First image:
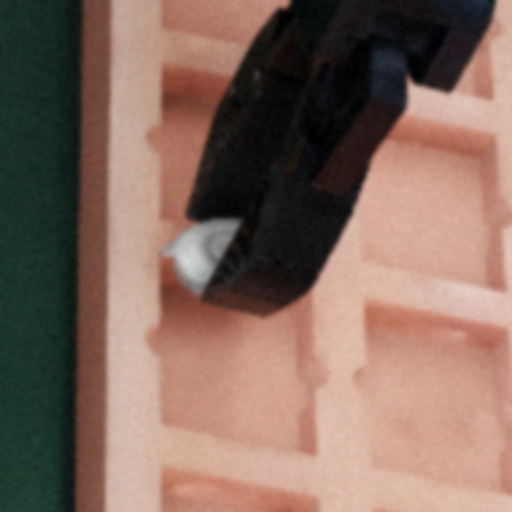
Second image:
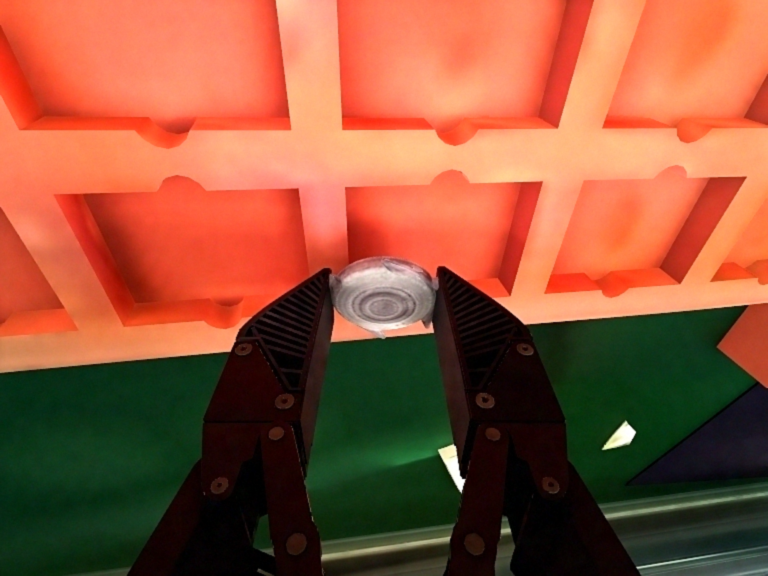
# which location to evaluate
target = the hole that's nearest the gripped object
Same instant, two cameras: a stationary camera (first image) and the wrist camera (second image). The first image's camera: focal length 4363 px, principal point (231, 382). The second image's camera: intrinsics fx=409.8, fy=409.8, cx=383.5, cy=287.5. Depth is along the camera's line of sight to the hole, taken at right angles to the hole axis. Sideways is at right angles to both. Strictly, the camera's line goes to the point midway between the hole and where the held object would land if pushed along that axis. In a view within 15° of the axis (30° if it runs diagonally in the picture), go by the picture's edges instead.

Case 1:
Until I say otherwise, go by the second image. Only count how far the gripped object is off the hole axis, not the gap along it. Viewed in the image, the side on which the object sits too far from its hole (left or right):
Left
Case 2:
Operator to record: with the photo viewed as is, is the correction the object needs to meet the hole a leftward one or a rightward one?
Rightward
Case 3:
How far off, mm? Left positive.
28.0 mm
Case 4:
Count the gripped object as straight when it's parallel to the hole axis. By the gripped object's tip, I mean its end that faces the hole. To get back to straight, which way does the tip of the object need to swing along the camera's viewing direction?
Away from the camera
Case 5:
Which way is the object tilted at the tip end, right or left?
Right
